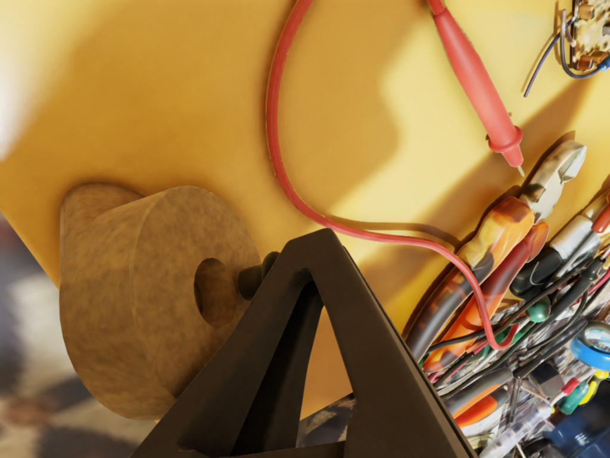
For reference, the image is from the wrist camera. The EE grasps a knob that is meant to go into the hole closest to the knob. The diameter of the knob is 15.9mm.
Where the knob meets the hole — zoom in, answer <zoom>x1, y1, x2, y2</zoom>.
<zoom>180, 220, 310, 350</zoom>
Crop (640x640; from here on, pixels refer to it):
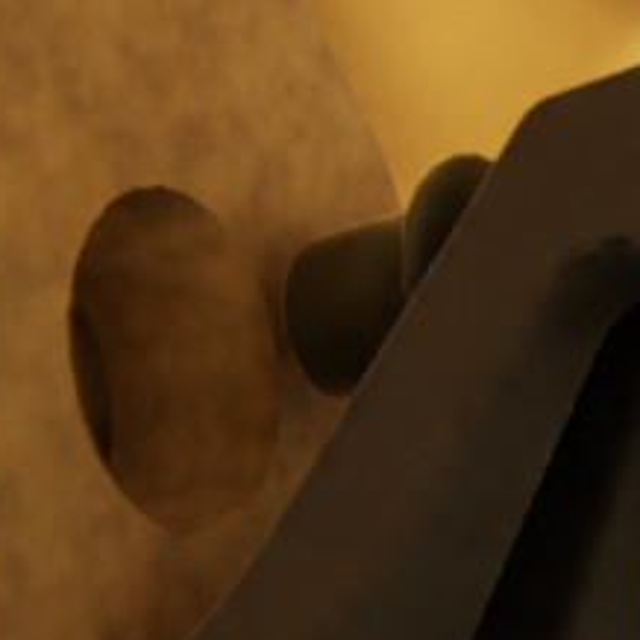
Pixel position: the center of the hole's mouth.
(182, 358)
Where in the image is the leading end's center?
(331, 320)
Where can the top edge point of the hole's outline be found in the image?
(146, 185)
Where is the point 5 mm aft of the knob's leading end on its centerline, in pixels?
(399, 305)
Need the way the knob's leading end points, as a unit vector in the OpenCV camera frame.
[-0.87, 0.24, 0.44]
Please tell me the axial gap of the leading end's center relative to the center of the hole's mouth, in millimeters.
3.4
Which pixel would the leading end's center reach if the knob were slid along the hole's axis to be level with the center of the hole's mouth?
(284, 330)
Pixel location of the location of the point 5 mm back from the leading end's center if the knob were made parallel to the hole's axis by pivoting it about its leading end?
(402, 304)
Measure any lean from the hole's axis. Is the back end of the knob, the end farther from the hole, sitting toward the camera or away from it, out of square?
Toward the camera
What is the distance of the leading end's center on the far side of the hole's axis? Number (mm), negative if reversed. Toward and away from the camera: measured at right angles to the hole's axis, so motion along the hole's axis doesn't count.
11.4
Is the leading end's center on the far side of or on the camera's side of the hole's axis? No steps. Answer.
far side
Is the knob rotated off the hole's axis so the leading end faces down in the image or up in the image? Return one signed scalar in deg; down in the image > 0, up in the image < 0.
-0.1
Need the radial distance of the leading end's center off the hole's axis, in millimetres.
11.4
